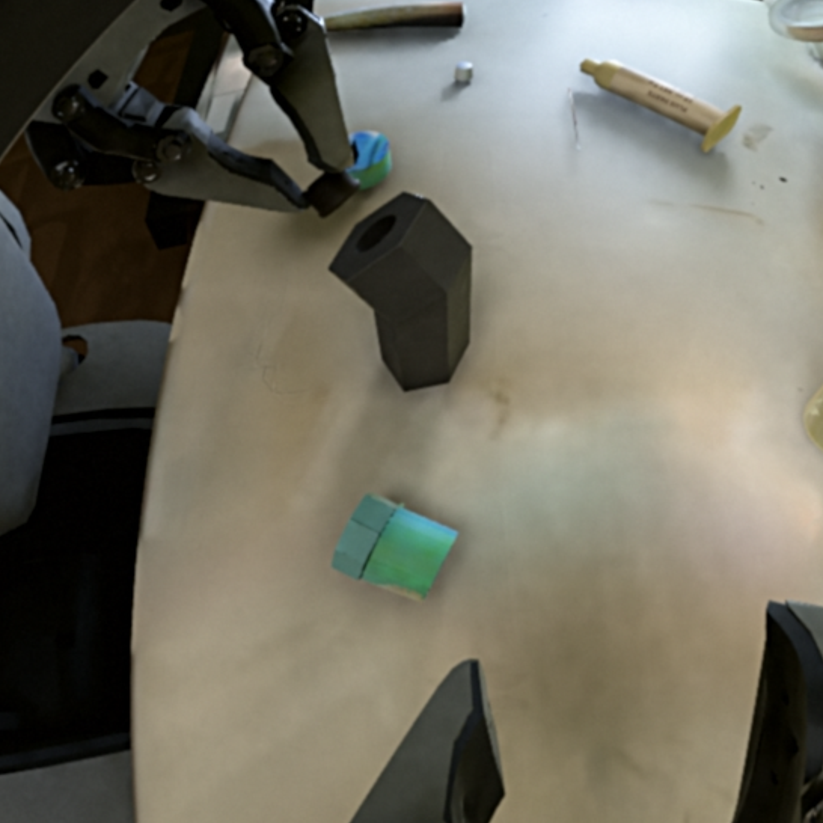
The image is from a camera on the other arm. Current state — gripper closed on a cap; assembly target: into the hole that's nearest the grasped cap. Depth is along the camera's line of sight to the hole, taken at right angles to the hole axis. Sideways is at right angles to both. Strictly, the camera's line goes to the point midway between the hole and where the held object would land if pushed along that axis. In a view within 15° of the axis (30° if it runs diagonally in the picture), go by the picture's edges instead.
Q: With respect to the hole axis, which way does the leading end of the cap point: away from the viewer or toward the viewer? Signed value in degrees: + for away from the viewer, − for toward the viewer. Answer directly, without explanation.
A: -12

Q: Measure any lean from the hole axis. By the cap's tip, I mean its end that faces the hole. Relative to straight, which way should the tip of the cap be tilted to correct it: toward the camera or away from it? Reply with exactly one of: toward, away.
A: away

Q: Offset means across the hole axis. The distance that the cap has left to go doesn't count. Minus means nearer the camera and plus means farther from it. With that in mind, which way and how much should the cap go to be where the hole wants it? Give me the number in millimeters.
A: +3 mm
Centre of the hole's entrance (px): (375, 233)
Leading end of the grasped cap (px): (342, 201)
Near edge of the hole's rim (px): (382, 240)
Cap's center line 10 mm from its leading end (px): (321, 180)
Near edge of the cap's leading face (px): (344, 203)
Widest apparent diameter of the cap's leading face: 53 px
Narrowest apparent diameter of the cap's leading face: 5 px
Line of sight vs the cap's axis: 84°
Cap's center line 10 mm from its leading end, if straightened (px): (320, 181)
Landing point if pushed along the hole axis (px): (377, 236)
